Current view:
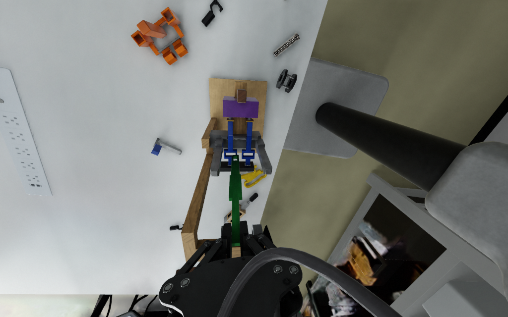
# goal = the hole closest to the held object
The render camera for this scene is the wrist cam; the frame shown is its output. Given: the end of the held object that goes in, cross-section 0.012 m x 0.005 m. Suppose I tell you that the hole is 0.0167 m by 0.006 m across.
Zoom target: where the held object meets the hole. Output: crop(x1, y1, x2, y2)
crop(190, 110, 290, 210)
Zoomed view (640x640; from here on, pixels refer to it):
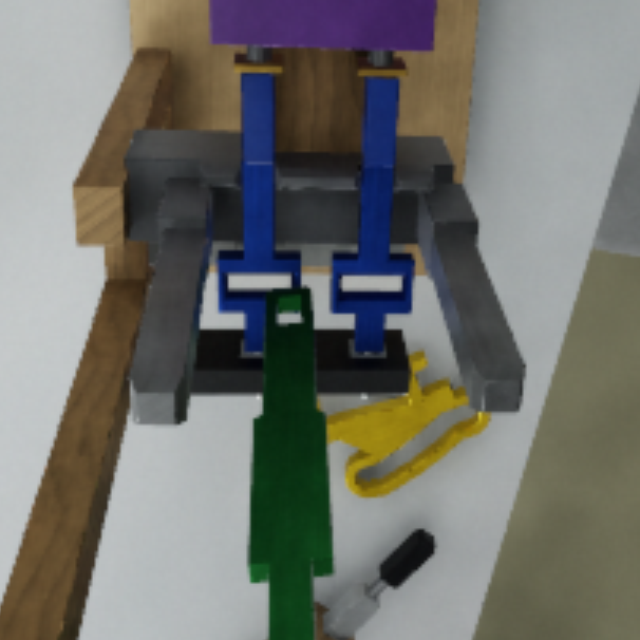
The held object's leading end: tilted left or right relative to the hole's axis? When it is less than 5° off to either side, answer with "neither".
neither
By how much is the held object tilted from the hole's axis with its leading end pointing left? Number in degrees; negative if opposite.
0
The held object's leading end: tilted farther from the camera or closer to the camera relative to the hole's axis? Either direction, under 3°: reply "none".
closer
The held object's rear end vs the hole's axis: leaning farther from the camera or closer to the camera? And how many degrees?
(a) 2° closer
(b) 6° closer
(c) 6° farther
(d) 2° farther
c
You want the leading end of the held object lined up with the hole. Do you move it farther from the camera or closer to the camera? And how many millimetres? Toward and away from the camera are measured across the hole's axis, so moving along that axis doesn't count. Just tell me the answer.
0 mm
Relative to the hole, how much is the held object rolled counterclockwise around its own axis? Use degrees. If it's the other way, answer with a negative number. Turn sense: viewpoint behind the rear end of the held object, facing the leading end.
+6
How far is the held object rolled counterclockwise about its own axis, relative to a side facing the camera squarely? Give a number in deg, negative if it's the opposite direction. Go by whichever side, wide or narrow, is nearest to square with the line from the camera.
+5
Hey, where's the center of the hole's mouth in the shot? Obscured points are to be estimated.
[259, 286]
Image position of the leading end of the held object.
[289, 290]
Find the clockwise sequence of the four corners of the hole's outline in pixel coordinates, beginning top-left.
[225, 274], [293, 274], [292, 298], [225, 298]
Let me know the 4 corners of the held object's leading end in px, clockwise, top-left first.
[269, 286], [307, 283], [308, 293], [270, 297]
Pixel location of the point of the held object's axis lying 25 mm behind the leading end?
[289, 343]
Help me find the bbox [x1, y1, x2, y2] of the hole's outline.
[225, 274, 293, 298]
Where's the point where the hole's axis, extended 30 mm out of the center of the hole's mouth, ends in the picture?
[257, 339]
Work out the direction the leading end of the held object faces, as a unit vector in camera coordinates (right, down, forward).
[-0.09, -0.53, 0.84]
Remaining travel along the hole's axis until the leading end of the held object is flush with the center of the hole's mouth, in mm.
2 mm
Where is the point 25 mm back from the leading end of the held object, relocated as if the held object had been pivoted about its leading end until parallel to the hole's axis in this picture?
[290, 334]
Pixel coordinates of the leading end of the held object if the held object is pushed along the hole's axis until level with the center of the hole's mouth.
[289, 287]
